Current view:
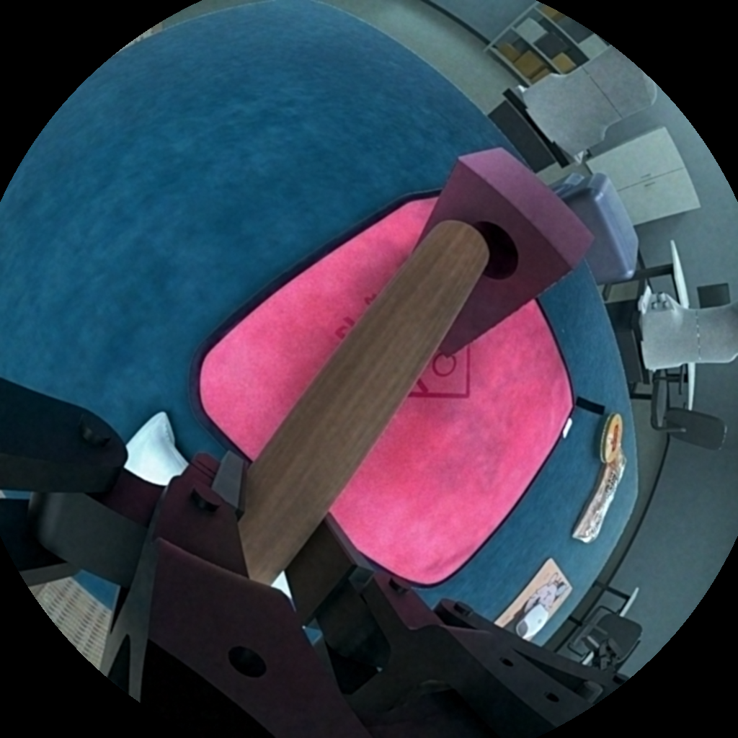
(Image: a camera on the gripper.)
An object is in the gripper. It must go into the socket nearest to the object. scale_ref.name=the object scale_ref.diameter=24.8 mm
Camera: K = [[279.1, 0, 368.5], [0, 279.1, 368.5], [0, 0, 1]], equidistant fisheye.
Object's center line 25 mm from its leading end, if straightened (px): [420, 271]

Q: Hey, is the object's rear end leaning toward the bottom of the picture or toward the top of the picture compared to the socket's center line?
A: Down

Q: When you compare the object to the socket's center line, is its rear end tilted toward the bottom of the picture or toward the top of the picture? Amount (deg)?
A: 14° down
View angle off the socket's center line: 40°
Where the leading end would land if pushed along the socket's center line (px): [470, 238]
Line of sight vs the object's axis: 43°
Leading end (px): [461, 244]
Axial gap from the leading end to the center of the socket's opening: 7 mm

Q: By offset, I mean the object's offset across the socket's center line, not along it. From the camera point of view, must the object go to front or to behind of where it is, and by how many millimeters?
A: To front, 4 mm

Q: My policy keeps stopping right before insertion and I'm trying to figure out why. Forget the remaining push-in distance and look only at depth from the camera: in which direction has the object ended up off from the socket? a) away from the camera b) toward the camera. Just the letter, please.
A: a
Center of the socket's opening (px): [489, 251]
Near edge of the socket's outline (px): [511, 237]
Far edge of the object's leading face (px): [445, 256]
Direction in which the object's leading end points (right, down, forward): [0.56, -0.79, 0.26]

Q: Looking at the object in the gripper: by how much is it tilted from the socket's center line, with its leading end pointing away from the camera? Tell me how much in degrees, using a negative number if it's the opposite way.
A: 2

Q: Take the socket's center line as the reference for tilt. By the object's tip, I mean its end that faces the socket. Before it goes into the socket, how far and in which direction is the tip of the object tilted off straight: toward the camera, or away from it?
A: 2° away from the camera
